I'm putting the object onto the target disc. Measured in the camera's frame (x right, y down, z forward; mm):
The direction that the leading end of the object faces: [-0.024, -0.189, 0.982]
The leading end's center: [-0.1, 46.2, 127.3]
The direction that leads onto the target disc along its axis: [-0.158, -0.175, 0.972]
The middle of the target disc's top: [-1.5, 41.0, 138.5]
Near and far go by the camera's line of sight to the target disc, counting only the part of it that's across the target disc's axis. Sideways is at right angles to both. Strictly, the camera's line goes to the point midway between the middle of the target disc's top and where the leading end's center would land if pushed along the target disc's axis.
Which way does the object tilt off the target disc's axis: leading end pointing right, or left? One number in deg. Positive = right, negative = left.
+8
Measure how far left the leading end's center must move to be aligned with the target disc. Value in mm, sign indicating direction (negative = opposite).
-1.3
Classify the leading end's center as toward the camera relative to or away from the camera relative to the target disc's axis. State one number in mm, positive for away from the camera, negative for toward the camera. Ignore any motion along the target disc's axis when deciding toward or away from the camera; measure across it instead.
+2.9
